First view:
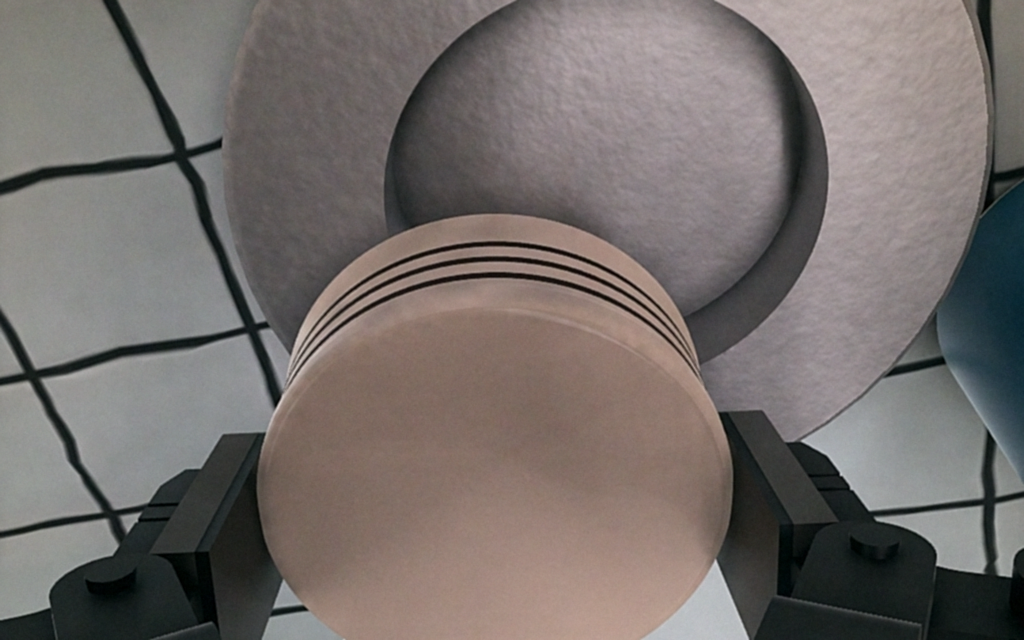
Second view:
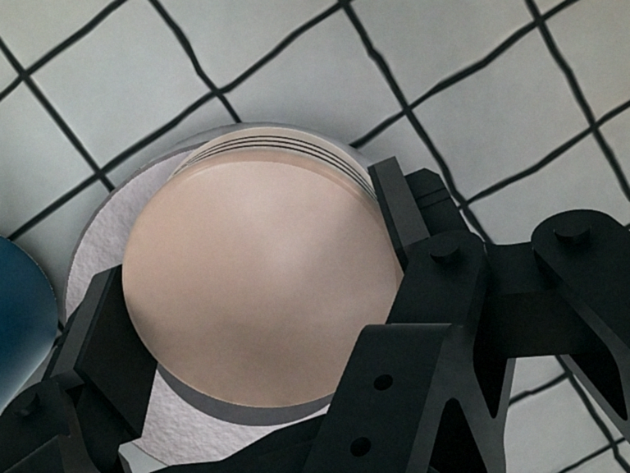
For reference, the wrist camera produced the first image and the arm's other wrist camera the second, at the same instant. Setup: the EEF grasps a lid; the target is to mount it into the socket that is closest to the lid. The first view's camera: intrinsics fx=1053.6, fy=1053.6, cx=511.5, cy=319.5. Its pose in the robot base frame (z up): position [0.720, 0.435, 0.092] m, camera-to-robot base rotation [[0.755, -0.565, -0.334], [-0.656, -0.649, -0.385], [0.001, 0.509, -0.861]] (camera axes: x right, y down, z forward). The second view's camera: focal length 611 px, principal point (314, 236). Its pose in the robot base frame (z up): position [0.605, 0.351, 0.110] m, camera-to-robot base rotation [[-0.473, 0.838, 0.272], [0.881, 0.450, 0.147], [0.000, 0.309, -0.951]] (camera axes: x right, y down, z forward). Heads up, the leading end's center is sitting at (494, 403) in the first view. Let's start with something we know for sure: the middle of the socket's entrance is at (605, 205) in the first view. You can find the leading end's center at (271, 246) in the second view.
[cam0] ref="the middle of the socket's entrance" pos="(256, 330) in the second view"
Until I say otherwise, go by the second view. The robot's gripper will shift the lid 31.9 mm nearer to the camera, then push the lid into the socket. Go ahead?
Not yet. That move goes the wrong way. Tilt the lid's tail end 2.8° nearer to the camera, pivoting on its leading end. Shift the lid 31.9 mm further from the camera. Then push it straight in.
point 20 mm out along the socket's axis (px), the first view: (616, 266)
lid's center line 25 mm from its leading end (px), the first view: (496, 505)
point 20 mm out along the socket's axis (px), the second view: (249, 364)
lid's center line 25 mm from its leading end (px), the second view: (263, 288)
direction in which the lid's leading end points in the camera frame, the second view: [0.01, -0.36, 0.93]
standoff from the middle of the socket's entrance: 13.8 mm
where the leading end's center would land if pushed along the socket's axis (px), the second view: (275, 230)
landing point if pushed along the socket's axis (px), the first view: (495, 355)
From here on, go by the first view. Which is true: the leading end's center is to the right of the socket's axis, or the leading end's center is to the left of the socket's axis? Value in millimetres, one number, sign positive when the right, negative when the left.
-18.8
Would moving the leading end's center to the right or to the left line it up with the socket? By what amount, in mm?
right, 18.8 mm
